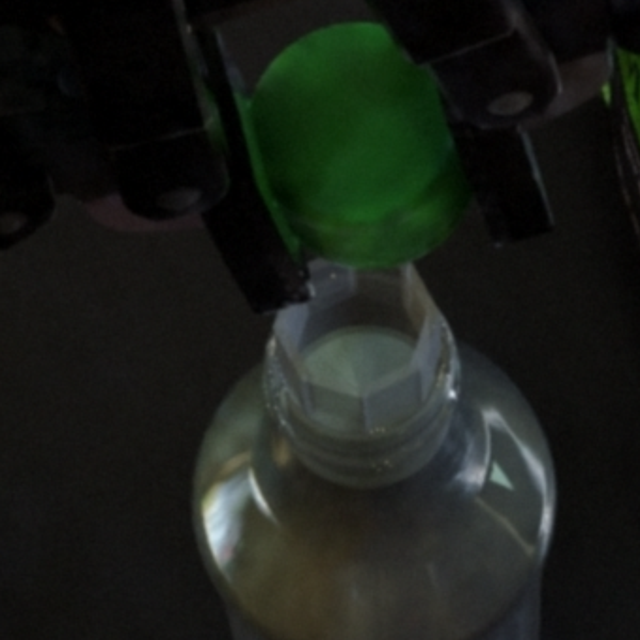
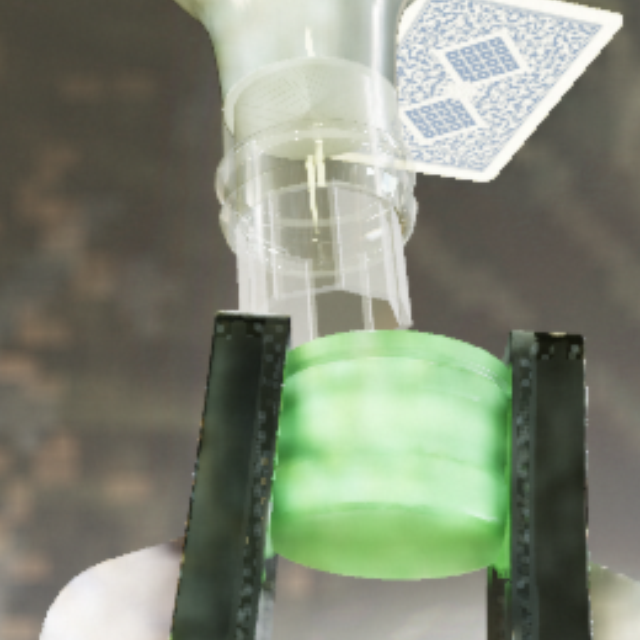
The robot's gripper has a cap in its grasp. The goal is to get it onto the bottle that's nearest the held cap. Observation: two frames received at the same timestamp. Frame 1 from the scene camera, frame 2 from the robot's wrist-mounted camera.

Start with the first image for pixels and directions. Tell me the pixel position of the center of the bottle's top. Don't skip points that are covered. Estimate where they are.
(356, 320)

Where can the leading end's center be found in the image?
(375, 172)

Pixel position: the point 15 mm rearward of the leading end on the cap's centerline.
(354, 126)

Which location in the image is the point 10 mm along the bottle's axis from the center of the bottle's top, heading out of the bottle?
(353, 289)

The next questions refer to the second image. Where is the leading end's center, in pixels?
(393, 381)

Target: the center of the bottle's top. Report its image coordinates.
(327, 324)

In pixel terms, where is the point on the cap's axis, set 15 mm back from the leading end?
(387, 521)

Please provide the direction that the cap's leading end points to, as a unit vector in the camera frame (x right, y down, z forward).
[0.04, -0.87, 0.50]

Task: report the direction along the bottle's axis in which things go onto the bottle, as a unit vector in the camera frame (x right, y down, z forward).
[-0.10, -0.86, 0.49]

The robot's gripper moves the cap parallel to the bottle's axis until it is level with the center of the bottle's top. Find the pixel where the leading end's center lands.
(382, 269)

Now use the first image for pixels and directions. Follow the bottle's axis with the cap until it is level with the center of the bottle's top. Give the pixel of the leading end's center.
(378, 215)

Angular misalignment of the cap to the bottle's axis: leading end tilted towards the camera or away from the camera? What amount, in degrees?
away, 1°

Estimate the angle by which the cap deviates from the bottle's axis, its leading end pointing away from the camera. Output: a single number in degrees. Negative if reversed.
1

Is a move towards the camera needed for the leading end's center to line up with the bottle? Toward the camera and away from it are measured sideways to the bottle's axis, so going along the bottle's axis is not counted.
yes

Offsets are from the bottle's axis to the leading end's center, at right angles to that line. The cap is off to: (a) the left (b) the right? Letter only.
b

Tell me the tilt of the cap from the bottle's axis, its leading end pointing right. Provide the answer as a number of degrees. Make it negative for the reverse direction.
7

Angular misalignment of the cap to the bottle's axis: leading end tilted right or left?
right

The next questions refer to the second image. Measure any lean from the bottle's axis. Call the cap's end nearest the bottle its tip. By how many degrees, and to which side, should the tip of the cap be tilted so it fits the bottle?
8° to the left

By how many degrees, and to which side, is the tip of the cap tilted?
8° to the right
